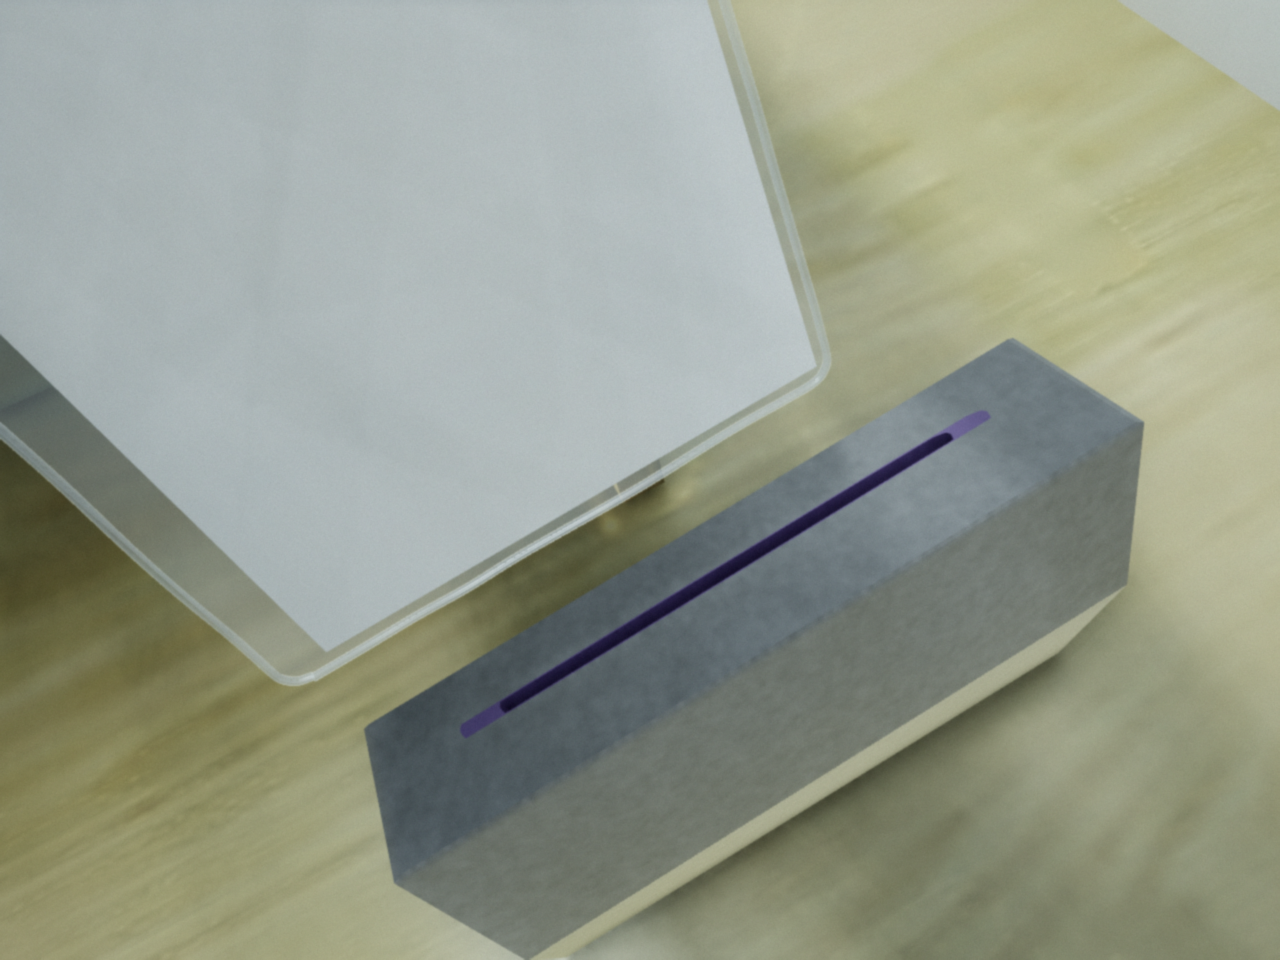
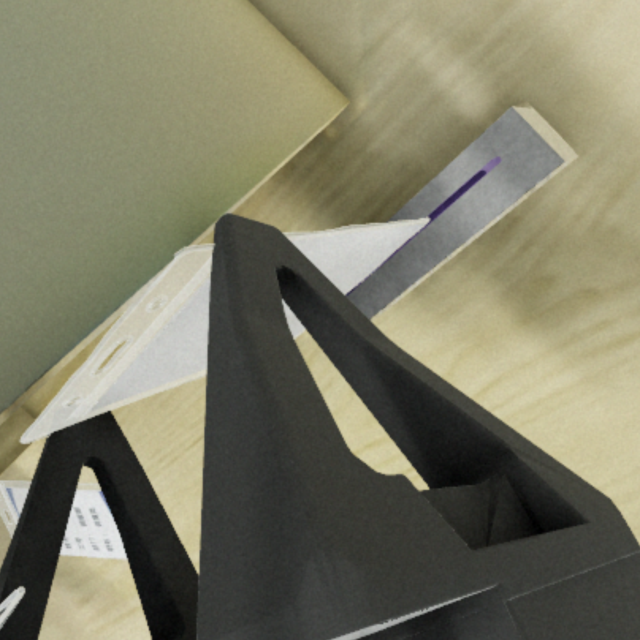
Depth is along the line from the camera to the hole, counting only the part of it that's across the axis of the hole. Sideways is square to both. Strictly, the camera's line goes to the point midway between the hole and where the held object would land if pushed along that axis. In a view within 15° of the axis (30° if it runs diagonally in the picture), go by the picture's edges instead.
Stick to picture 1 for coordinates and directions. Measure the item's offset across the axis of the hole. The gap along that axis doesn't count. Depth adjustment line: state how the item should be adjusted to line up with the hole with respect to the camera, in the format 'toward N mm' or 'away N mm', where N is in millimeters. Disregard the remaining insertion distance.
away 3.9 mm

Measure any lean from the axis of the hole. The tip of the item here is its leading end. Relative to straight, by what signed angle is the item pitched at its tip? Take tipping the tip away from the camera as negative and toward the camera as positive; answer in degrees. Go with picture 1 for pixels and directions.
+6°

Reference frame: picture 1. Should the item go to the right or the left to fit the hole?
It should go to the right.

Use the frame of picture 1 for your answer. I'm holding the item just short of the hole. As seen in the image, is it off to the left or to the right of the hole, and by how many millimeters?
To the left, 15.7 mm

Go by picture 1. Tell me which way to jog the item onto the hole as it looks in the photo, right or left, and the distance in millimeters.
Right, 15.7 millimeters
